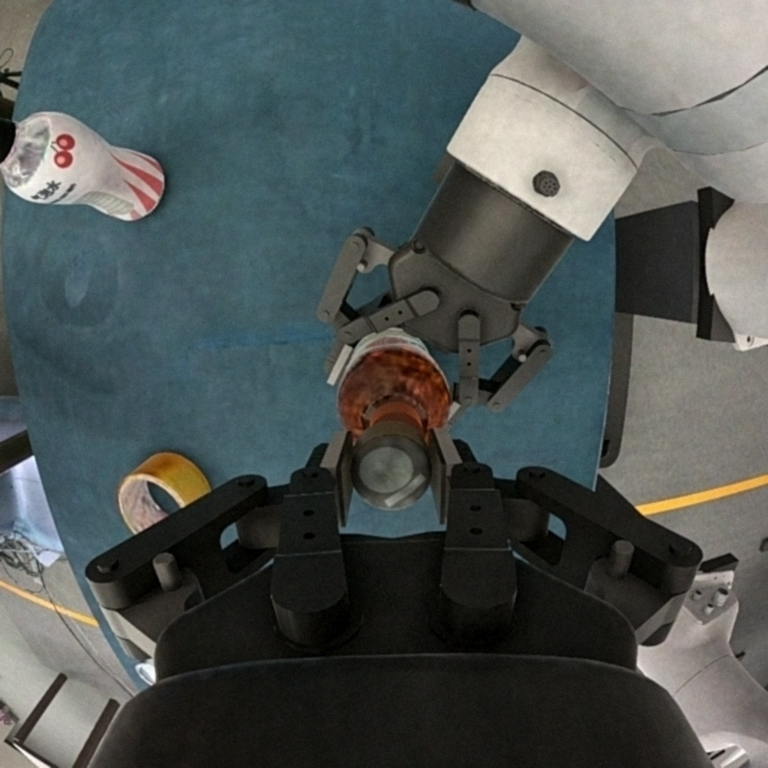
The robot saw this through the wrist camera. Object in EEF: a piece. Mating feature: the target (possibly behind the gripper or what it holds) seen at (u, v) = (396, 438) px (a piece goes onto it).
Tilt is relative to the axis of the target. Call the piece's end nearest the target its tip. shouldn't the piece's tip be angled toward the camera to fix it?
yes
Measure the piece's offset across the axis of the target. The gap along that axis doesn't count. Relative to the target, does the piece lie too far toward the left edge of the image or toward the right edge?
It lies too far toward the left edge.
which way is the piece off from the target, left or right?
left
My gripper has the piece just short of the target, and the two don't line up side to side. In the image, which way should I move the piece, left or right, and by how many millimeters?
Right, 2.9 mm
